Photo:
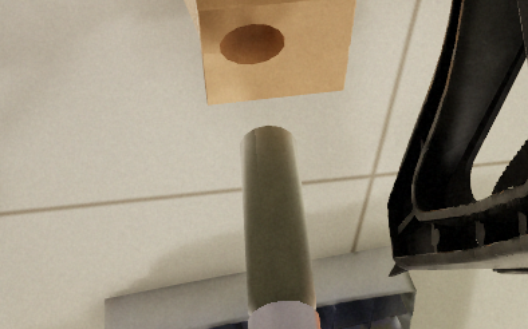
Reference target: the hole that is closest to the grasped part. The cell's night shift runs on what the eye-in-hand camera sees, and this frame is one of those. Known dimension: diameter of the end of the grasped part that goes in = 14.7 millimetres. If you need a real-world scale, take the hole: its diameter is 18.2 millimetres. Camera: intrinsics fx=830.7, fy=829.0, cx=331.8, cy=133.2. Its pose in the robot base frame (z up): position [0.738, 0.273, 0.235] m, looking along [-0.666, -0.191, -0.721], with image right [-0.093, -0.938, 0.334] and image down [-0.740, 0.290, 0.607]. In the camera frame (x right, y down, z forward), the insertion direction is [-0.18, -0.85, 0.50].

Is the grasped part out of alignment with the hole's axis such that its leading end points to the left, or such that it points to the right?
right
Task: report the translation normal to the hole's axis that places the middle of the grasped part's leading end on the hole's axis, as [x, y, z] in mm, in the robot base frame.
[-0.5, -0.2, -0.1]
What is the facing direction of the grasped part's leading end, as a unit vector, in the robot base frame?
[0.02, -0.23, -0.97]
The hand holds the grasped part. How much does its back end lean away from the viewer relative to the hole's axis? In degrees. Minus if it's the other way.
-16
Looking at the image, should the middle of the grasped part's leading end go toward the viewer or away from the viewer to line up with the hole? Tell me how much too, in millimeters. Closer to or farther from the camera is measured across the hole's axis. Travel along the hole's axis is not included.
0.5 mm away
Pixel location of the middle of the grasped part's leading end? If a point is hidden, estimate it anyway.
(268, 144)
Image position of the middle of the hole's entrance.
(252, 44)
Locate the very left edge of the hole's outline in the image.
(219, 49)
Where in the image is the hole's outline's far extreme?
(255, 64)
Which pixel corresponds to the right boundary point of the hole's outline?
(285, 39)
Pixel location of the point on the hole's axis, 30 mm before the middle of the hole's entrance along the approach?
(267, 137)
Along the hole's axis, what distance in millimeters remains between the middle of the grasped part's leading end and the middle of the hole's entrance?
32.3 mm
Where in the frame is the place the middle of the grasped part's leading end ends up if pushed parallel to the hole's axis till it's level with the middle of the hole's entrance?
(251, 43)
